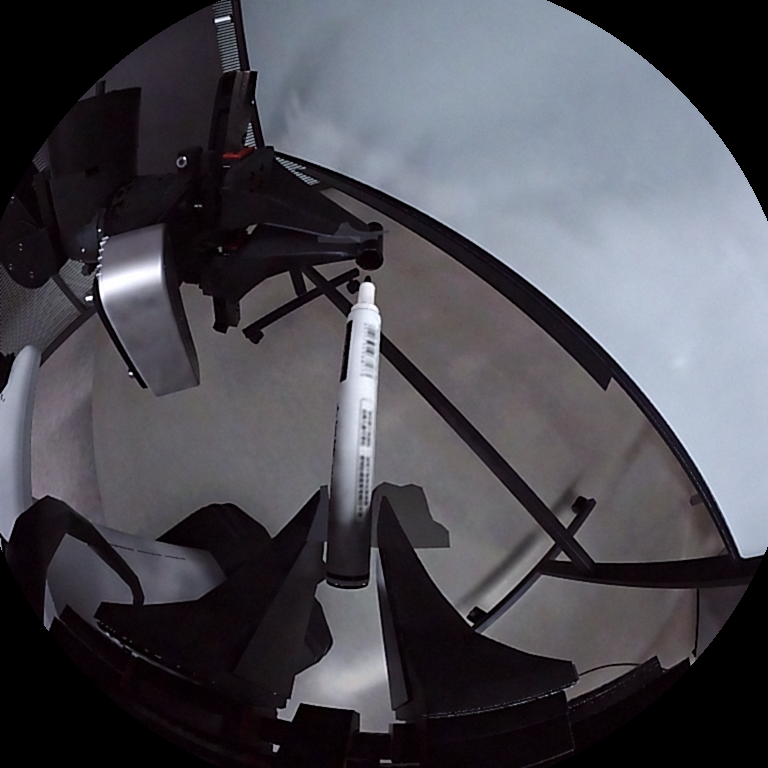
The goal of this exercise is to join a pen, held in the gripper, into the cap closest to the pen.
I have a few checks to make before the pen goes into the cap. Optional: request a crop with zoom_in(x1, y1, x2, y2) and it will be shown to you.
zoom_in(330, 210, 430, 310)
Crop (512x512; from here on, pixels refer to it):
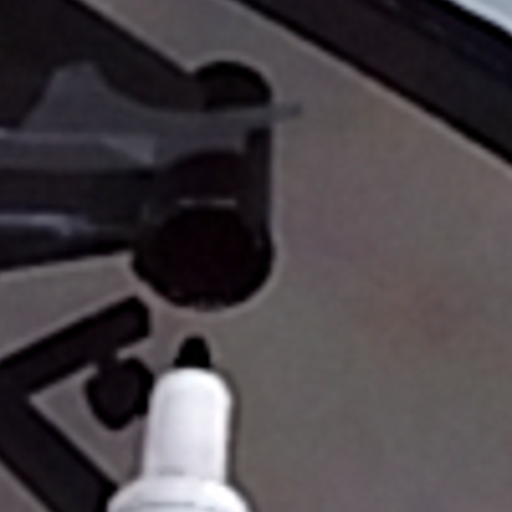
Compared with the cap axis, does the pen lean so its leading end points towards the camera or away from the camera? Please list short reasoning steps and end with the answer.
If it were straight, the pen would be seen about 36° from end-on
It's seen about 46° from end-on
Its rear end leans 46 - 36 = 10° away from the camera, so its leading end points towards the camera
=> towards
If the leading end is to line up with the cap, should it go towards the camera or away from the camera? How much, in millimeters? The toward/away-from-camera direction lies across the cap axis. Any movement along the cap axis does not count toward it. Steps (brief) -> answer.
Leading end at [195, 338], cap at [204, 256]
Gap along the axis ≈ 10.3 mm
Pushed straight in, it lands at [202, 281]
Its miss has a component of 25.4 px away from the camera
Scale that way ≈ 7.91 px/mm
Offset = 25.4 / 7.91 = 3.2 mm
=> towards, 3.2 mm
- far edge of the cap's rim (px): [198, 301]
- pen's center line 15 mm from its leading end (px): [184, 452]
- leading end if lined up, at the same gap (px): [197, 312]
